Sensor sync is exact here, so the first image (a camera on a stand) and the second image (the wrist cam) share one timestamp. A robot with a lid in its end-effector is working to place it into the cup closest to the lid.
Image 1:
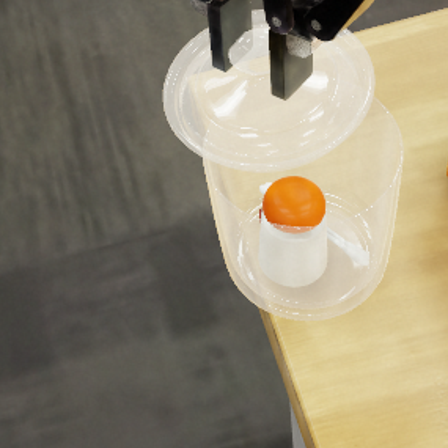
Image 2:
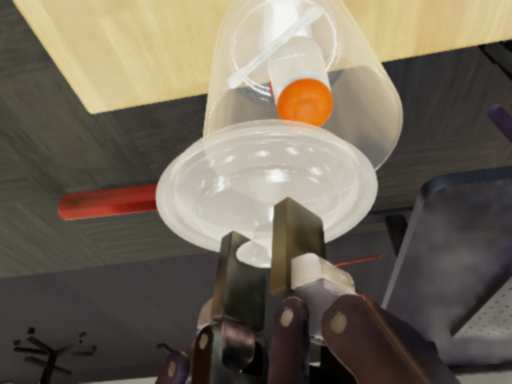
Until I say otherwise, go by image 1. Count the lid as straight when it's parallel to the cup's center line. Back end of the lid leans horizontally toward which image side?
Left

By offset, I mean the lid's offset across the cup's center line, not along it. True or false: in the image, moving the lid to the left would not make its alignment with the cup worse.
False

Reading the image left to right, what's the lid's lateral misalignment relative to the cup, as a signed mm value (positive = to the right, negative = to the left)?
-13 mm

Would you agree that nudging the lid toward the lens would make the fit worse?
No
